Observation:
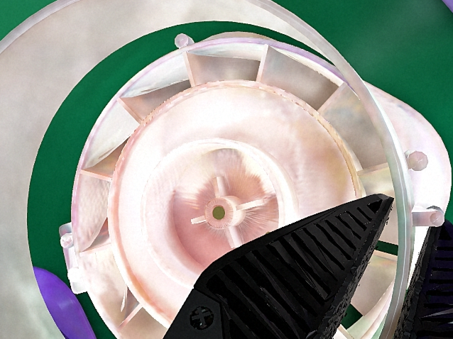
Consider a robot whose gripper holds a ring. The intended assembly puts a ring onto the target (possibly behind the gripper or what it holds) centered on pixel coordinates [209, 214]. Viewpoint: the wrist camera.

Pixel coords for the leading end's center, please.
[203, 214]
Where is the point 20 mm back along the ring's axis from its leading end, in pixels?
[182, 218]
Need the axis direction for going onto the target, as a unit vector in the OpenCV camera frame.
[0.27, 0.09, 0.96]
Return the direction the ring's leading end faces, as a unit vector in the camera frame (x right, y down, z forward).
[0.21, 0.08, 0.97]
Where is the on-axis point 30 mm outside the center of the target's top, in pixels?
[171, 219]
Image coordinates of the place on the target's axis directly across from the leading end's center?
[201, 215]
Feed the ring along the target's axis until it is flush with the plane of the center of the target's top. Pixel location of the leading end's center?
[211, 213]
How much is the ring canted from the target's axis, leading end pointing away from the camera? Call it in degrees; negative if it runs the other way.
3
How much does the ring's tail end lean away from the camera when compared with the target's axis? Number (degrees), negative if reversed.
-3
